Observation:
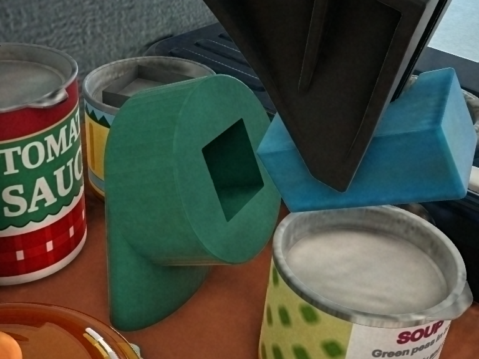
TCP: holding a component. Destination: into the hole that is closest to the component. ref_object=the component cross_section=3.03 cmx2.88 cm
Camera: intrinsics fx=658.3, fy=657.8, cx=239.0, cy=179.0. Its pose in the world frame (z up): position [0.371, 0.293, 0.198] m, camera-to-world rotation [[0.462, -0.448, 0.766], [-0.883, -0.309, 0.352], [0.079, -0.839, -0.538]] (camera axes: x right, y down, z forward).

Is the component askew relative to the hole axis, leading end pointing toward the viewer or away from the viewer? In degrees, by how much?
1° away

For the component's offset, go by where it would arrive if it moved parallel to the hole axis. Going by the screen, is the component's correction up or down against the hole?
The correction is down on the screen.

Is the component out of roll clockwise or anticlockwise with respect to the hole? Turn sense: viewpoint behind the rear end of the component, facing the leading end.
anticlockwise

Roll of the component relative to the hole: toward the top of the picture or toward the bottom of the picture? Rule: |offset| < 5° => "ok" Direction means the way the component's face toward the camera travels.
down

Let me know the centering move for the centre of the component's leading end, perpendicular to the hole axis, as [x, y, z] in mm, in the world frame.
[-3.1, -0.6, -1.2]

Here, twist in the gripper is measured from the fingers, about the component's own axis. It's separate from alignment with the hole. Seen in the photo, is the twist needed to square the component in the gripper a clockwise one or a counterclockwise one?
It's a clockwise twist.

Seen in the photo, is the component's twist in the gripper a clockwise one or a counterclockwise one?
It's a counterclockwise twist.

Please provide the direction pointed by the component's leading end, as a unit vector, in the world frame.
[0.01, 0.89, -0.45]
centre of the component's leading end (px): [285, 156]
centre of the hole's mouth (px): [234, 168]
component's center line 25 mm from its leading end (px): [348, 147]
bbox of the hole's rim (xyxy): [201, 117, 264, 223]
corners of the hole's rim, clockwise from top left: [201, 149], [242, 117], [264, 185], [227, 223]
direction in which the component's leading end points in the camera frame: [-0.82, 0.10, 0.56]
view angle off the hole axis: 56°
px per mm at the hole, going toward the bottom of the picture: 2.7
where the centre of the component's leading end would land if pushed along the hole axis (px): [237, 161]
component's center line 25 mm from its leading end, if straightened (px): [349, 148]
